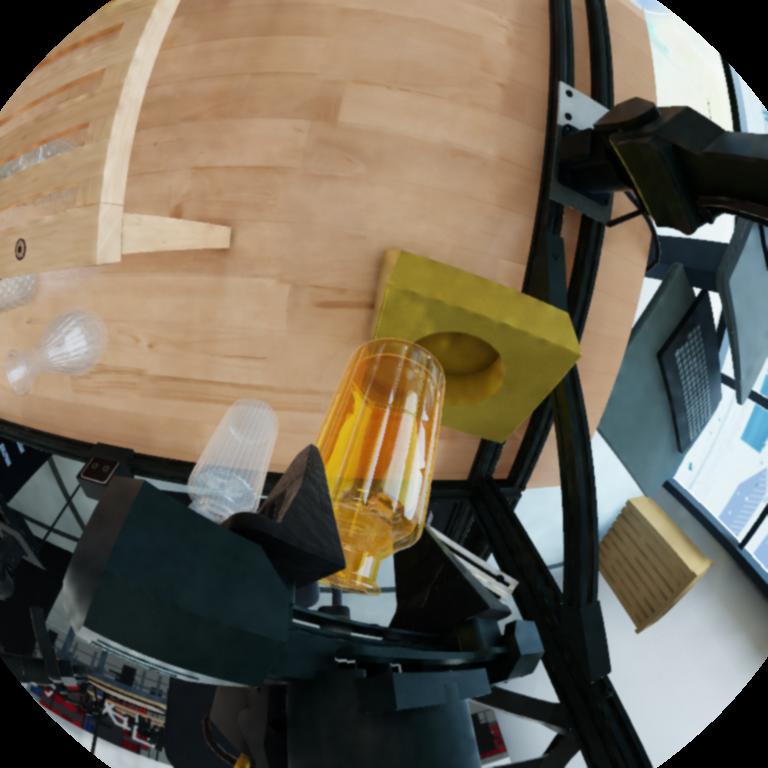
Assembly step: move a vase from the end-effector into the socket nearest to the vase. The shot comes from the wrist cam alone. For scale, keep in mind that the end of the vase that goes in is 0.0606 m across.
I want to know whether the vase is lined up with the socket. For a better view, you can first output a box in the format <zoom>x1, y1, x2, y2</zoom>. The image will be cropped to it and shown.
<zoom>220, 330, 600, 710</zoom>
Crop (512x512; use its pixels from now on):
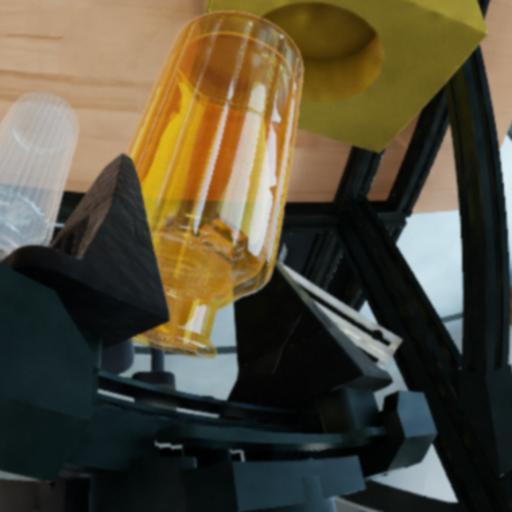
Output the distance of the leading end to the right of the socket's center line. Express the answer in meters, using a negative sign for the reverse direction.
-0.0330
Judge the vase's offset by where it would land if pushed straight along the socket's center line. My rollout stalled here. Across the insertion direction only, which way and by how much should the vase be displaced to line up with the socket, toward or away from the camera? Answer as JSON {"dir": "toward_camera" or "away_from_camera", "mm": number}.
{"dir": "toward_camera", "mm": 9.1}
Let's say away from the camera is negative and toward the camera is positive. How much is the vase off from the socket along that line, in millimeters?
-9.1 mm
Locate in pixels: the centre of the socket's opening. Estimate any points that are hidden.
(313, 57)
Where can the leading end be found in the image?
(238, 59)
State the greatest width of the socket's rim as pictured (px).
139
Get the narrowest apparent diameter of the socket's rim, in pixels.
99
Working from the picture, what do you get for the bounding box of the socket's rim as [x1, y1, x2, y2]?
[244, 2, 383, 102]
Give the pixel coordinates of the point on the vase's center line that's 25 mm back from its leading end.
(226, 101)
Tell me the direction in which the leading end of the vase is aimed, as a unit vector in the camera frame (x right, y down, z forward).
[0.22, -0.73, 0.65]
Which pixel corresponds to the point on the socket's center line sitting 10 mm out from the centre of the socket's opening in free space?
(311, 74)
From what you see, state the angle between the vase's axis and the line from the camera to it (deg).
47
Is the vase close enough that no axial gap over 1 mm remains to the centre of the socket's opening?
Yes
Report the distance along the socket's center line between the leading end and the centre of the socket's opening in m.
0.0008 m
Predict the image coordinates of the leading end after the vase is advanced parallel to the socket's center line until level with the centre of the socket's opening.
(238, 57)
